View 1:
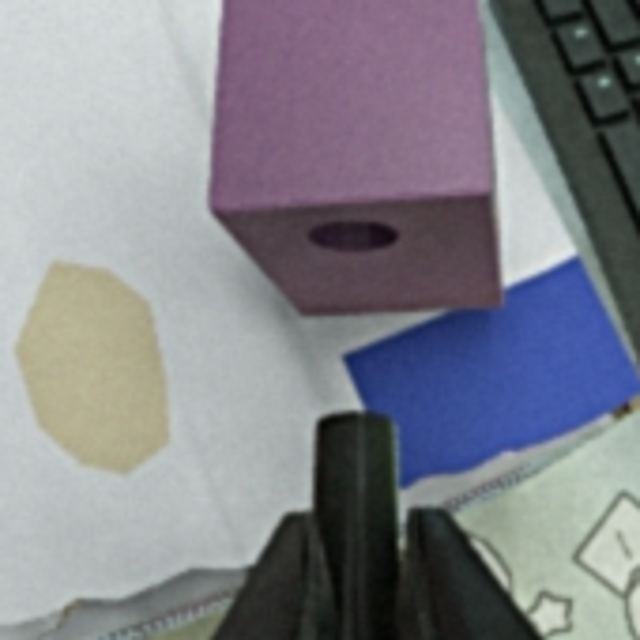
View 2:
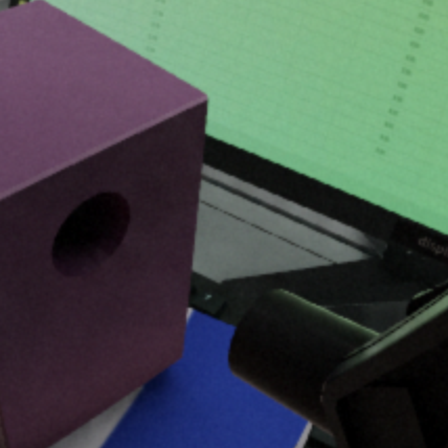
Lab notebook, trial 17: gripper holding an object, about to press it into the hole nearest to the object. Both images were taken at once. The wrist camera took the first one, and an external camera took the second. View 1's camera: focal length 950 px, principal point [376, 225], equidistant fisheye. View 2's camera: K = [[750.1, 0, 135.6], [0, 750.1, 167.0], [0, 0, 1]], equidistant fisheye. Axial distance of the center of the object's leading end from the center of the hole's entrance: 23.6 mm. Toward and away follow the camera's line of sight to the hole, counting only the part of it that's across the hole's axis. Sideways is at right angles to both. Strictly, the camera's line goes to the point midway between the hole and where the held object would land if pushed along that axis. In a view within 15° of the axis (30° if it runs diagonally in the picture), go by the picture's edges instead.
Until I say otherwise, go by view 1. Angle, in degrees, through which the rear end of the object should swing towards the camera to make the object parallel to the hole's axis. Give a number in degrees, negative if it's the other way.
-12

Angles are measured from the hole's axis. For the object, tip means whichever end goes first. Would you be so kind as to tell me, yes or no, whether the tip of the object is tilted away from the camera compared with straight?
Yes

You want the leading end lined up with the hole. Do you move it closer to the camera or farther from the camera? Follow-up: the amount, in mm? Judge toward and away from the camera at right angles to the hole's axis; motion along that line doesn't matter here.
Farther, 4 mm

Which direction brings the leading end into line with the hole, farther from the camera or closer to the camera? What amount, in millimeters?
Farther, 4 mm

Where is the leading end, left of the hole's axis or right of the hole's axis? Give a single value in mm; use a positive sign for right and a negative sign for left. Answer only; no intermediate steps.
0

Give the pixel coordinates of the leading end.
[355, 425]

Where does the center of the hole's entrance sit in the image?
[353, 236]

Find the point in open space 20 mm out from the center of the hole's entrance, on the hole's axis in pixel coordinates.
[354, 399]

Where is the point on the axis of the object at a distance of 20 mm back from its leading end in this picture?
[355, 603]

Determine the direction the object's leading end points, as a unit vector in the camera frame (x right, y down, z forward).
[-0.01, -0.84, 0.54]

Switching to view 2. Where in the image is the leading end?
[261, 334]

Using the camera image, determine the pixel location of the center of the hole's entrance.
[92, 235]

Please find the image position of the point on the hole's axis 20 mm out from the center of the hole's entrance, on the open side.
[221, 344]

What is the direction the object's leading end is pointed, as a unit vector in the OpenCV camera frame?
[-0.67, -0.29, 0.68]

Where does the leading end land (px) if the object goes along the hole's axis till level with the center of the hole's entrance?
[97, 203]

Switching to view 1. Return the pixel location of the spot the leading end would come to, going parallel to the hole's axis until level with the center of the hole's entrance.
[354, 224]
